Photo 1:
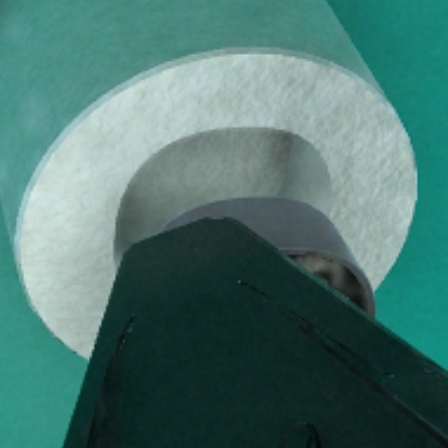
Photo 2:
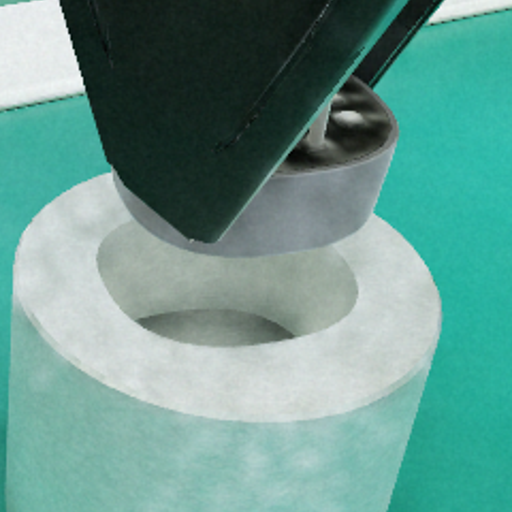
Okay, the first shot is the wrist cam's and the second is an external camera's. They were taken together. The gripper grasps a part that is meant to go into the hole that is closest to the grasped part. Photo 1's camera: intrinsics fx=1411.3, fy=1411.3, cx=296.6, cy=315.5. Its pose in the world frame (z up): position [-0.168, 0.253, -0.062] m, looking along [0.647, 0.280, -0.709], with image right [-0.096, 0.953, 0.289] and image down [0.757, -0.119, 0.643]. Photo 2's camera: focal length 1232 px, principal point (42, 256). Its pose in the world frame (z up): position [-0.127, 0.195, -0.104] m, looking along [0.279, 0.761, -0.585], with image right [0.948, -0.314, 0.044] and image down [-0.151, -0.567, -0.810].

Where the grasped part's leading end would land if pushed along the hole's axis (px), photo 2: (225, 282)
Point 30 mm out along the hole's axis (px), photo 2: (266, 22)
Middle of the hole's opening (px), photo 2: (225, 270)
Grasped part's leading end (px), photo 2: (239, 193)
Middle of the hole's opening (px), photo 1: (224, 231)
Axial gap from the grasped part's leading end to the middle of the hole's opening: 11.6 mm
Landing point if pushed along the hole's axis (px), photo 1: (207, 226)
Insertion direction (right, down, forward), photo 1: [-0.29, -0.64, 0.71]
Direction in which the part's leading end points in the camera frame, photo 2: [-0.05, 0.80, 0.59]
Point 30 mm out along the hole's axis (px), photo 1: (300, 414)
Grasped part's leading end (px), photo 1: (234, 291)
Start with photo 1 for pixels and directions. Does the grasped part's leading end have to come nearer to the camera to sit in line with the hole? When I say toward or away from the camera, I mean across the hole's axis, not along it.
No
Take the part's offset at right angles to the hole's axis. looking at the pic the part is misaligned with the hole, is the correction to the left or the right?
to the right
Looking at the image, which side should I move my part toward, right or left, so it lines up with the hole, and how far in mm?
Right, 1.5 mm
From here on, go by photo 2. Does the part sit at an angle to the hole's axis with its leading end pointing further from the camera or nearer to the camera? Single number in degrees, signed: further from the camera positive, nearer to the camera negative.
1
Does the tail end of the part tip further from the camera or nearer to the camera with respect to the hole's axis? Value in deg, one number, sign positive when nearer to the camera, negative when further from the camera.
1
